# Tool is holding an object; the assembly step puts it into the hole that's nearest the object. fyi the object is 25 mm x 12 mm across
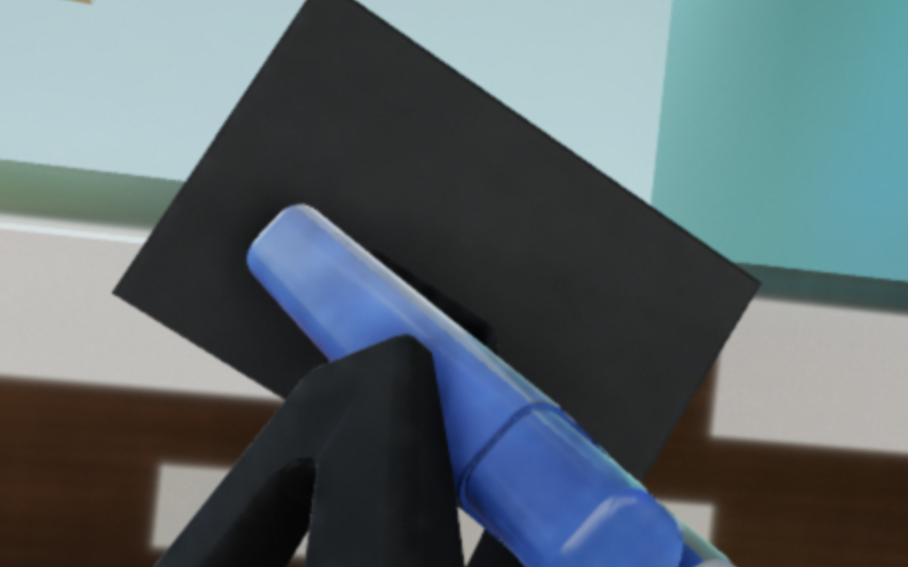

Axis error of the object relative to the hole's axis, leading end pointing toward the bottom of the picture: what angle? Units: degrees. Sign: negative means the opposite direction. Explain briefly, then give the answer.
Leading end at [329, 283]
50 mm back along its center line: [490, 436]
If it were straight, that would be at [378, 290]
The difference has a component of 150.7 px toward the bottom of the picture
At about 10.22 px/mm, that's 150.7 / 10.22 = 14.7 mm
Its tail end leans asin(14.7 / 50) = 17° that way, so its leading end points toward the top of the picture
=> -17

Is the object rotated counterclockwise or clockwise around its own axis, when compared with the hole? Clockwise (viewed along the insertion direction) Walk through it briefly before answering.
Across its leading end, its midline runs from [299, 315] to [359, 251]
Matched to the hole, that would run from [304, 319] to [354, 247]
So it's rolled about 9° clockwise
=> Clockwise

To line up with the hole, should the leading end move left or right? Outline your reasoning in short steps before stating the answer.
Leading end at [329, 283], hole at [405, 329]
Gap along the axis ≈ 11.7 mm
Pushed straight in, it lands at [321, 282]
Its miss has a component of 83.6 px left
Scale that way ≈ 6.73 px/mm
Offset = 83.6 / 6.73 = 12.4 mm
=> Right

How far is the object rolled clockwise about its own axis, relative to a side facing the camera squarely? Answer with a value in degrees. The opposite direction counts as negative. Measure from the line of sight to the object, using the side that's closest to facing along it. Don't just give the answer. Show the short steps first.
Across its leading end, its midline runs from [299, 315] to [359, 251]
Square to the camera, that would run from [298, 315] to [359, 251]
So it's rolled about 1° counterclockwise
=> -1

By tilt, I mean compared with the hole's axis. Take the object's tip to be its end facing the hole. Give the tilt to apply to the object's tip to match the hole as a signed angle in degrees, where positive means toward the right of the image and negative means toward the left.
+14°

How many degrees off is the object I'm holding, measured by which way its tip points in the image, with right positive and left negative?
-14°

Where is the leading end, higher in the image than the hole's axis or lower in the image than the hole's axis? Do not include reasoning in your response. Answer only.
Higher

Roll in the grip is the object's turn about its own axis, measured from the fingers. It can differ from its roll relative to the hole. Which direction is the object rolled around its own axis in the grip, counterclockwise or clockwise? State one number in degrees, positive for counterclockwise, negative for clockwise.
-2

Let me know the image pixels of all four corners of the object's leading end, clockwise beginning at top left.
[297, 192], [415, 305], [358, 367], [234, 258]

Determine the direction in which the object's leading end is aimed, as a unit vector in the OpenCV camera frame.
[-0.41, -0.31, 0.86]

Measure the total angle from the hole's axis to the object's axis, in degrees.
22
